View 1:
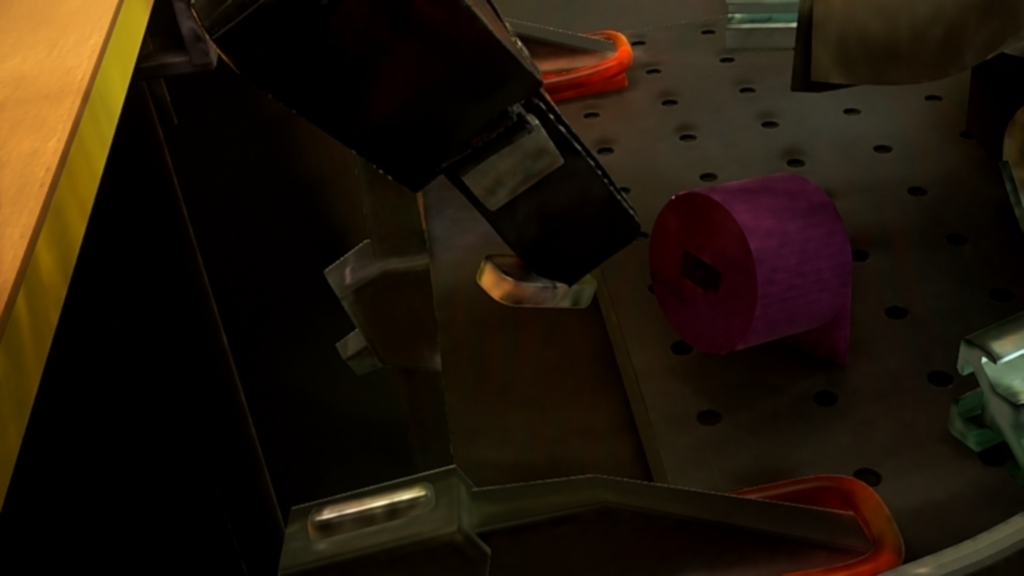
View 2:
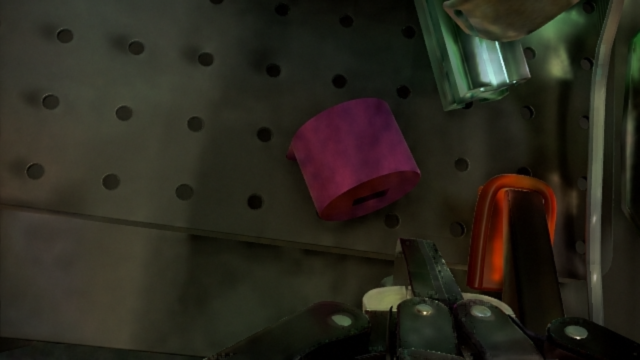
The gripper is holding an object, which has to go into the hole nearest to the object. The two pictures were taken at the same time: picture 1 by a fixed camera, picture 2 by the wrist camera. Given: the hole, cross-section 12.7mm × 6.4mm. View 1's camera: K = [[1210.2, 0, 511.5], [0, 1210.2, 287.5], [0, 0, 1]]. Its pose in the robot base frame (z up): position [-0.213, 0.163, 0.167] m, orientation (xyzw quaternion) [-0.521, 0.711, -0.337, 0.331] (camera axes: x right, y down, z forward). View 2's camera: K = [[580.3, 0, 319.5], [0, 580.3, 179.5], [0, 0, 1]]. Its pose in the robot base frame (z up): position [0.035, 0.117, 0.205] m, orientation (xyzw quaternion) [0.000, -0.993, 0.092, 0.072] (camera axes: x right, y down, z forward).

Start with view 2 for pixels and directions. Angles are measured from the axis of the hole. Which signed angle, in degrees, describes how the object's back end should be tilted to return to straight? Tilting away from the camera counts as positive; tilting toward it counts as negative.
+14°
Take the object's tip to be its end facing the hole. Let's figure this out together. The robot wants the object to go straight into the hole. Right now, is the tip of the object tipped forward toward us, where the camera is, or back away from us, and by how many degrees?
Back away from us, 14 degrees.
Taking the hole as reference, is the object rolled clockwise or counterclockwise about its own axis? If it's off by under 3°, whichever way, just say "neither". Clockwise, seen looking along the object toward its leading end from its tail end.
Clockwise
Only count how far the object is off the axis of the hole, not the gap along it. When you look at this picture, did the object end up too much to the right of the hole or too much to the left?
left
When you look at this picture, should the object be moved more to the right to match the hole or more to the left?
right
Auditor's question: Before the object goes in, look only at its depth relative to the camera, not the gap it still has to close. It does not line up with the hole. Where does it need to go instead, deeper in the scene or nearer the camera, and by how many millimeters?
Deeper in the scene, 2.2 mm
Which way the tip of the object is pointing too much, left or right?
It points too much to the left.
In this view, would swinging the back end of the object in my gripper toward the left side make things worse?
No
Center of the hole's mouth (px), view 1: [700, 273]
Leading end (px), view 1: [583, 283]
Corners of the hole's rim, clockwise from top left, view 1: [683, 247], [722, 272], [717, 299], [679, 274]
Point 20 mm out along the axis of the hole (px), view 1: [625, 291]
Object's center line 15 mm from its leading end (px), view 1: [529, 280]
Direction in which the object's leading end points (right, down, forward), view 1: [0.74, 0.03, 0.68]
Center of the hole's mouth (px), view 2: [370, 197]
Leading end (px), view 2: [389, 279]
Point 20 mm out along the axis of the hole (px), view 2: [395, 253]
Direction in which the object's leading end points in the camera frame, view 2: [-0.44, -0.70, 0.57]
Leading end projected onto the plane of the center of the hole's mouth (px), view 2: [356, 201]
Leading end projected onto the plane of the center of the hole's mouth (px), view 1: [685, 260]
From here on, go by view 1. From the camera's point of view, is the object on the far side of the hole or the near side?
The far side
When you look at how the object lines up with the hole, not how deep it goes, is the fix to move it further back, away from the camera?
No
